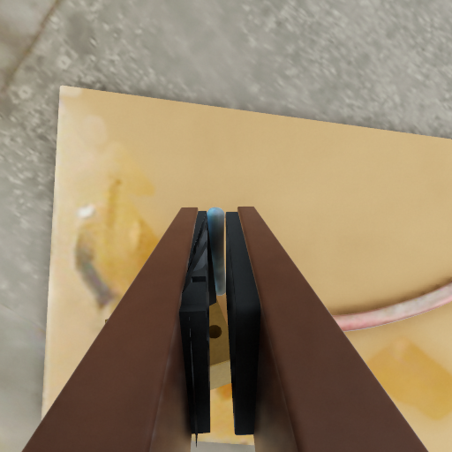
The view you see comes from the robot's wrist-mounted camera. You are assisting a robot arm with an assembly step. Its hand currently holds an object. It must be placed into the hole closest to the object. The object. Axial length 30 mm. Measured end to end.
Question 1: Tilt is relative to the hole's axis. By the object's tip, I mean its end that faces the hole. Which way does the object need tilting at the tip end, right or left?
Left

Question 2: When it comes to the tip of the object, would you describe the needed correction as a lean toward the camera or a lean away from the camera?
Away

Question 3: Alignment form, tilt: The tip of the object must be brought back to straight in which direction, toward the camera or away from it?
The tip must be brought back 4° away from the camera.

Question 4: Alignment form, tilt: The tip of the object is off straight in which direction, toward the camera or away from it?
The tip is off straight by 4° toward the camera.

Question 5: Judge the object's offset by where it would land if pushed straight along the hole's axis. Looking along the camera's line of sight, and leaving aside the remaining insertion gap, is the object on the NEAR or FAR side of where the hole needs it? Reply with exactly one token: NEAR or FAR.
NEAR

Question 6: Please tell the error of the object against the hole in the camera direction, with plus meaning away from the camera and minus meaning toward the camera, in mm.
-2 mm

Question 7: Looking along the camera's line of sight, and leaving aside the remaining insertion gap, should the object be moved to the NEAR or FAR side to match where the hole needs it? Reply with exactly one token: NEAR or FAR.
FAR
